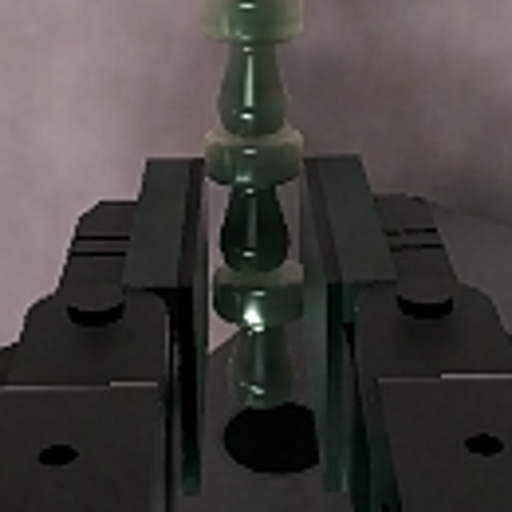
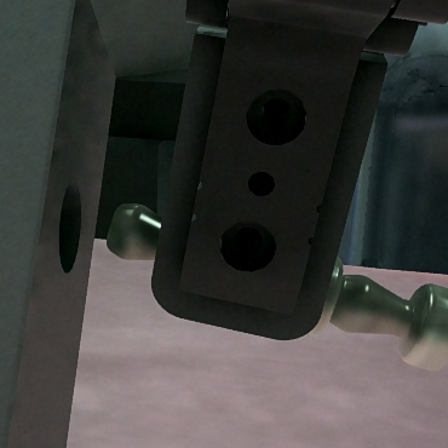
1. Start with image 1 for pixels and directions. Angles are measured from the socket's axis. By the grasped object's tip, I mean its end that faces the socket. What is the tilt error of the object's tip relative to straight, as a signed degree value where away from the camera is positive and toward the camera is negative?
-14°

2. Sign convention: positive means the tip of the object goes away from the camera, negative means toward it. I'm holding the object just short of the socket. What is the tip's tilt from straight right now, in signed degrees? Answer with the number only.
-14

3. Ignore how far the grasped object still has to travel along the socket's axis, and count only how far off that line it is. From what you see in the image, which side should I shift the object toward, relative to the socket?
The right

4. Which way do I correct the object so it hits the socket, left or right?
right
